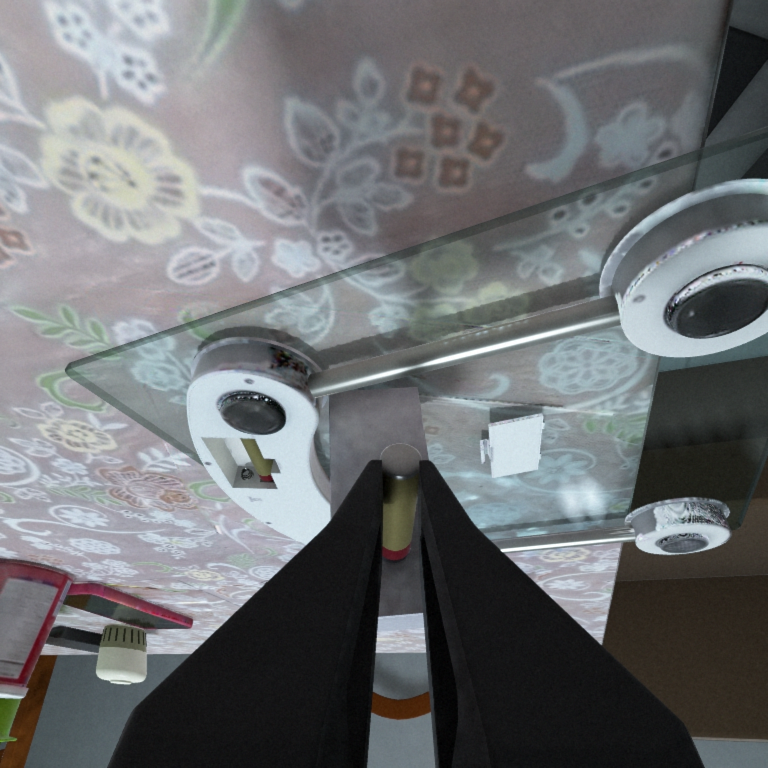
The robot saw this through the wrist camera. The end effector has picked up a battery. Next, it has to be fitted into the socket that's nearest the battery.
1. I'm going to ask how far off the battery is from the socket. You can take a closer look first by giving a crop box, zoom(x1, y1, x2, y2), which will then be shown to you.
zoom(310, 470, 460, 620)
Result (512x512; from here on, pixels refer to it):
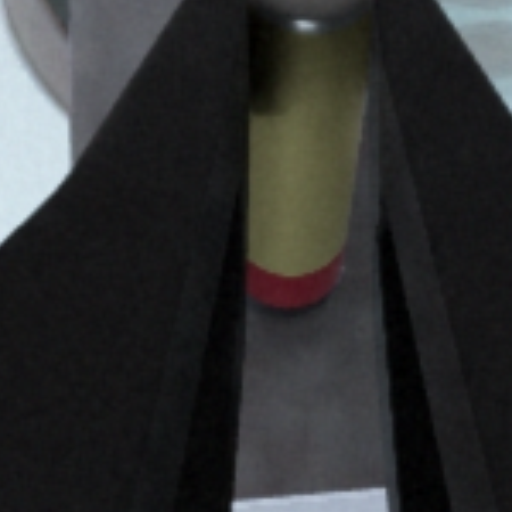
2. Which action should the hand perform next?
Swing the battery's rear end 9° toward the viewer, pivoting on its leading end. Move the battery 2.3 mm away from the viewer. Then slide it straight in.
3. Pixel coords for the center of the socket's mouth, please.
x=282, y=254
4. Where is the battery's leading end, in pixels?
x=285, y=263
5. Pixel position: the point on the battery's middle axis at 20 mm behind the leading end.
x=295, y=144
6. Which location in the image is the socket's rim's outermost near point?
x=277, y=318
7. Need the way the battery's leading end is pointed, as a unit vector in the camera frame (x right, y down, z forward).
[-0.03, 0.72, 0.69]
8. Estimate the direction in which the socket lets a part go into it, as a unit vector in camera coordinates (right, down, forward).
[-0.01, 0.61, 0.79]
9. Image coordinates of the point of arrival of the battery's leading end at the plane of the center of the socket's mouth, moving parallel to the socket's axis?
x=284, y=279
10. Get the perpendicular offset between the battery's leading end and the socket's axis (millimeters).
2.3 mm
